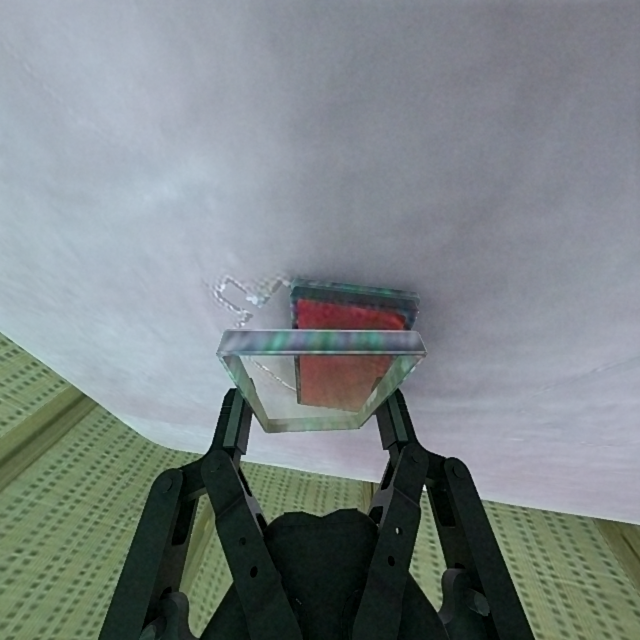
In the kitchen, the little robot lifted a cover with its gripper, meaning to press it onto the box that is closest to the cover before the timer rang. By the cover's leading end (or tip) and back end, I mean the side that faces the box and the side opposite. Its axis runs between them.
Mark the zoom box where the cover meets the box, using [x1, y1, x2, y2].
[150, 210, 460, 520]
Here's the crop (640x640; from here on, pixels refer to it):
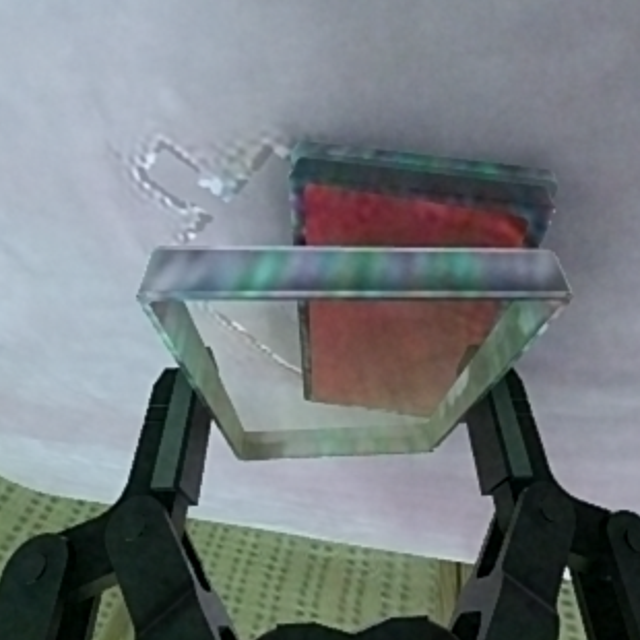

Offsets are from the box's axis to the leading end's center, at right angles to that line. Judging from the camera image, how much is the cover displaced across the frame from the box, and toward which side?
14.6 mm toward the left

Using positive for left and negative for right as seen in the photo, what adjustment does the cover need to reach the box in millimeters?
-14.6 mm

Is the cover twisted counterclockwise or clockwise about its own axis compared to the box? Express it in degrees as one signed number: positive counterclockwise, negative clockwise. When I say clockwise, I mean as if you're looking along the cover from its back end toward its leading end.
-3

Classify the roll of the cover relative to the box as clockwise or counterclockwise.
Clockwise

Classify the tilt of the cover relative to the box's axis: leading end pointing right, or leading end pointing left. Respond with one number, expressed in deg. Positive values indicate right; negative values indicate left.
-13

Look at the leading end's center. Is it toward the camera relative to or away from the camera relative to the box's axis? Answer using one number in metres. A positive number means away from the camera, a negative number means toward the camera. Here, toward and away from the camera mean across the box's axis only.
-0.0090

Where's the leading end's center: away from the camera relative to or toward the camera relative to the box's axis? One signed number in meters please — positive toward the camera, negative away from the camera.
0.0090

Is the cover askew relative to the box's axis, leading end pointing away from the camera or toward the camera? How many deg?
Toward, 12°

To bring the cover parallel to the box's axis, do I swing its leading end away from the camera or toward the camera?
Away

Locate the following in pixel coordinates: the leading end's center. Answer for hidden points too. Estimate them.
(344, 373)

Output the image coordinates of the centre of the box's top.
(396, 329)

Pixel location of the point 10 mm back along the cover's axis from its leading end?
(345, 407)

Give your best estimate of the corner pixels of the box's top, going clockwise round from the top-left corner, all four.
(285, 171), (558, 204), (467, 431), (302, 400)

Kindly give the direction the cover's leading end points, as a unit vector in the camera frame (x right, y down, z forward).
[-0.04, -0.77, 0.64]

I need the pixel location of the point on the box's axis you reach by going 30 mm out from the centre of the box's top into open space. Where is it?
(386, 404)
